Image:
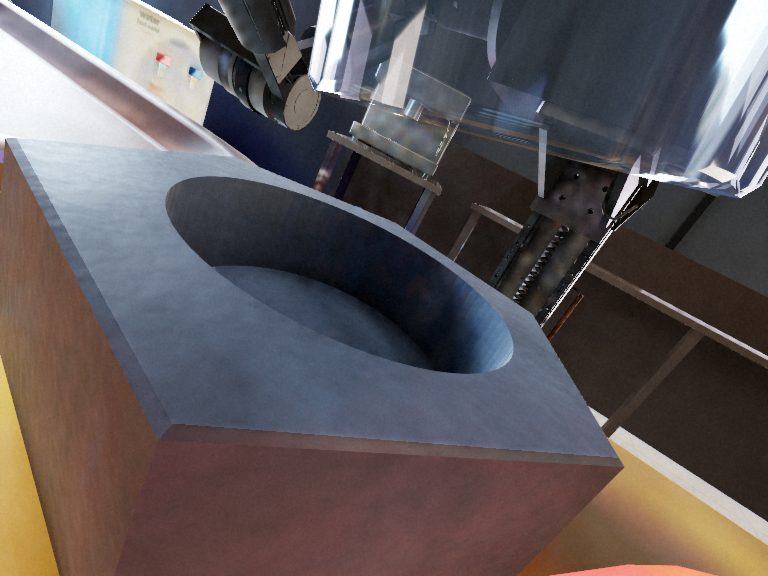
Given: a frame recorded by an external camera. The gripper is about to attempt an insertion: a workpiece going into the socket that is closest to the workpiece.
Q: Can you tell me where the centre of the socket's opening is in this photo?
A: (359, 255)
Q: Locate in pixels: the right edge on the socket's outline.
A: (510, 333)
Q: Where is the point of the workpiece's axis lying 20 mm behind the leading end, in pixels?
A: (544, 21)
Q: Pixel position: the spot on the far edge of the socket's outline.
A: (384, 229)
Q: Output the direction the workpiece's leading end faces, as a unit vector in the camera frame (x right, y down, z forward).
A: [-0.23, 0.88, 0.41]
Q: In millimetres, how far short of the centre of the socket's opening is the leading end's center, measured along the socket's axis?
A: 36 mm
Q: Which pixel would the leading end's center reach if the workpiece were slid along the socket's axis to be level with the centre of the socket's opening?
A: (420, 288)
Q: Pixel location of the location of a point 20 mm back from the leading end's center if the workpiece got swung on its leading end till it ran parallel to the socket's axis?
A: (564, 33)
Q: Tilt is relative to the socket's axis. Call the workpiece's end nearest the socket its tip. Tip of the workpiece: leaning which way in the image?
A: Right
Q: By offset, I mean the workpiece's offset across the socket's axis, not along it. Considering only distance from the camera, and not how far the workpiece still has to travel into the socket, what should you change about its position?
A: Move it farther from the camera
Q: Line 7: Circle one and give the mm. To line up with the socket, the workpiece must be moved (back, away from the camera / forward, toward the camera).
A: Back, away from the camera, 2 mm
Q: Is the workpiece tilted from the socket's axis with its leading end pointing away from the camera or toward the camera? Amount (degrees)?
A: away, 5°
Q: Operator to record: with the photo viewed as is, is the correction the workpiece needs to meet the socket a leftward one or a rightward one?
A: Leftward
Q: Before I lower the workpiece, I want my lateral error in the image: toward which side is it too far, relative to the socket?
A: The right.
